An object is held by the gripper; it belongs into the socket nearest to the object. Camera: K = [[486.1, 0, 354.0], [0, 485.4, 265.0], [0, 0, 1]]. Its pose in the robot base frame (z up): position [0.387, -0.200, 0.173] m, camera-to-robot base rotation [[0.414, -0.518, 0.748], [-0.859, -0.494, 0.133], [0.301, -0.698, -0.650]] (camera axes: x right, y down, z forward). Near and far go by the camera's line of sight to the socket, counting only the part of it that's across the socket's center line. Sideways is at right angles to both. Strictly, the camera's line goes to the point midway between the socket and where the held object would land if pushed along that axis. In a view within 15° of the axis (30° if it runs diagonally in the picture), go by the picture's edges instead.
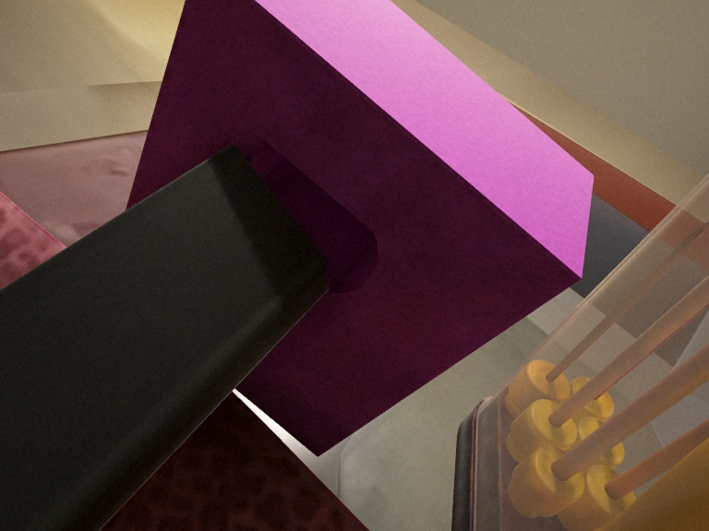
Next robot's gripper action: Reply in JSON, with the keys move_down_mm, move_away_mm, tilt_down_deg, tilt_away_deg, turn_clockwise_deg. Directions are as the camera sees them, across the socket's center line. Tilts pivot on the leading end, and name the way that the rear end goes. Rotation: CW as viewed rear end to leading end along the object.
{"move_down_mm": 5.5, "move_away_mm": -1.9, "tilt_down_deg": 1, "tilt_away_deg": -13, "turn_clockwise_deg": -15}

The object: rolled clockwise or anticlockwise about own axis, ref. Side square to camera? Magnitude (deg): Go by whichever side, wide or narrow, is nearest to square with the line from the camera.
2 degrees clockwise

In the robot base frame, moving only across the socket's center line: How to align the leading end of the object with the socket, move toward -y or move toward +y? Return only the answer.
-y

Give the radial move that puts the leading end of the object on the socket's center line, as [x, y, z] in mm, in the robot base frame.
[0.0, -5.8, -0.5]

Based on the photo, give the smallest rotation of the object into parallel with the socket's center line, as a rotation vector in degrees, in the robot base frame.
[0, 12, 6]

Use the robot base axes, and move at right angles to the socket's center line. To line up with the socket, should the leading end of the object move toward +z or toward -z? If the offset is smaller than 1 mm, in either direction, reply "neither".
neither

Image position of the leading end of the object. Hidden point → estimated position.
(269, 230)

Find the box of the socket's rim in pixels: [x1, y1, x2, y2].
[236, 140, 378, 292]

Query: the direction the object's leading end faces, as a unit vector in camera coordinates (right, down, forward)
[0.56, -0.59, 0.58]

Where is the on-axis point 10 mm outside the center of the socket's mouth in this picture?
(287, 245)

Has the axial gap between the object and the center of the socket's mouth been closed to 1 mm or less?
no

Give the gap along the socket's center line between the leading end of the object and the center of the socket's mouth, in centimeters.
0.89

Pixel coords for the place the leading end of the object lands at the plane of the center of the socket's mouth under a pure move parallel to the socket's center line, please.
(288, 214)

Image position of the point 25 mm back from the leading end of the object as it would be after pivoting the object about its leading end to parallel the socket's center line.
(203, 287)
